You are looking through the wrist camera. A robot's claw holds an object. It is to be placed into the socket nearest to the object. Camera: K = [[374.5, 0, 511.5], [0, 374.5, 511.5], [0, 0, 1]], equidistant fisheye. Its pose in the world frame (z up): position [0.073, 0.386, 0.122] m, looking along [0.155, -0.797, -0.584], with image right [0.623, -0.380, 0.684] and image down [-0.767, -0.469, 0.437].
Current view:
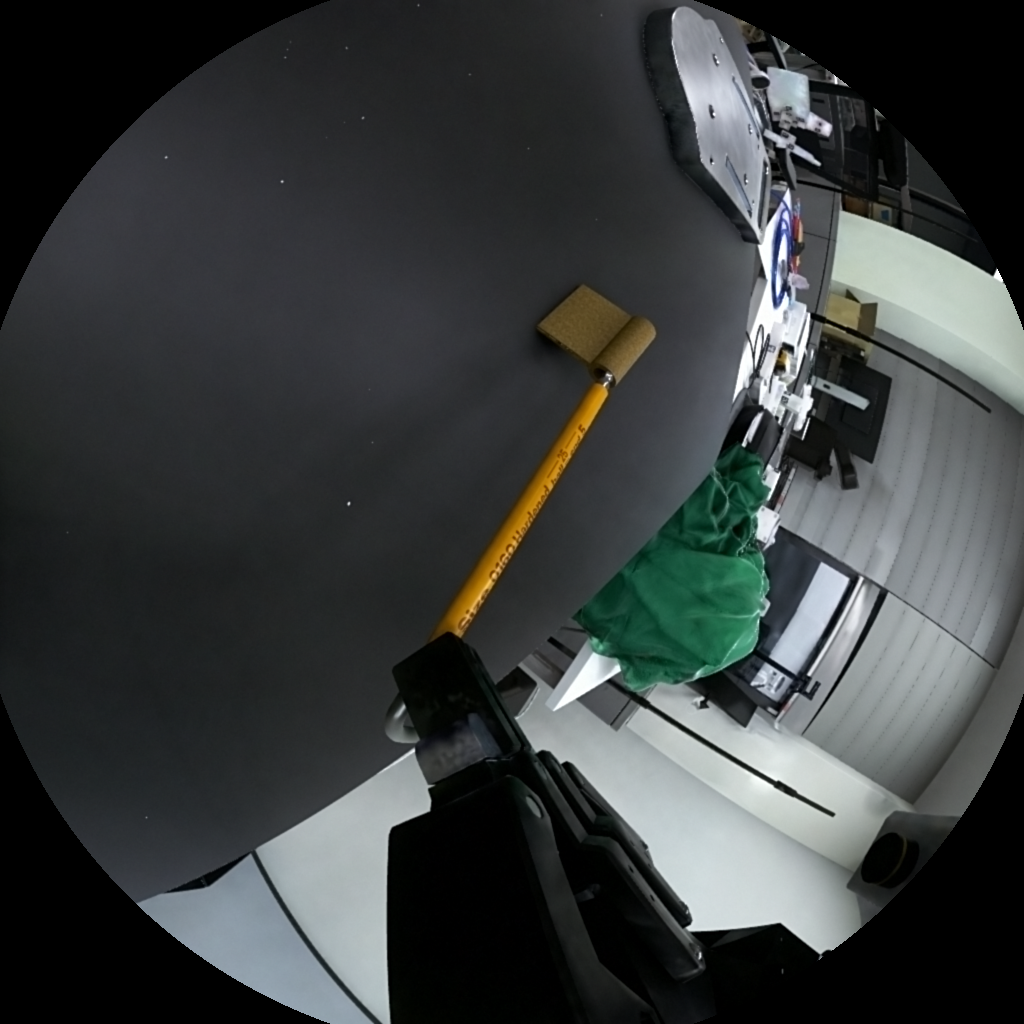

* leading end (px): (608,374)
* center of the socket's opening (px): (601,375)
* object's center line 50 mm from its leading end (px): (557,458)
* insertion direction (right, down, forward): [0.62, -0.77, 0.15]
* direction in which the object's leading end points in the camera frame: [0.50, -0.79, 0.36]
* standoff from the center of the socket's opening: 3.0 mm
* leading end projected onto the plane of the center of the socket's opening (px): (612,370)

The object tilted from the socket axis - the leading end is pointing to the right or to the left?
left

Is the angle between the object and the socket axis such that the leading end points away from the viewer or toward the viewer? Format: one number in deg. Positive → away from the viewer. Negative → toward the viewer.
13

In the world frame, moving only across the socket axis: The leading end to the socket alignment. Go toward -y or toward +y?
-y

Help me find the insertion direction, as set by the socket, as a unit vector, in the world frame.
[1.00, 0.00, 0.00]

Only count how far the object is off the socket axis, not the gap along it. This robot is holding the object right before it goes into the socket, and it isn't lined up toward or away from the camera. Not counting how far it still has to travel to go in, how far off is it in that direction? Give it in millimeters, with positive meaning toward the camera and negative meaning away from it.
+8.8 mm

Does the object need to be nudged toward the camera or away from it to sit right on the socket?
Away from it

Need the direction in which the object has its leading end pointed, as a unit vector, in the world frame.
[0.97, -0.11, -0.21]
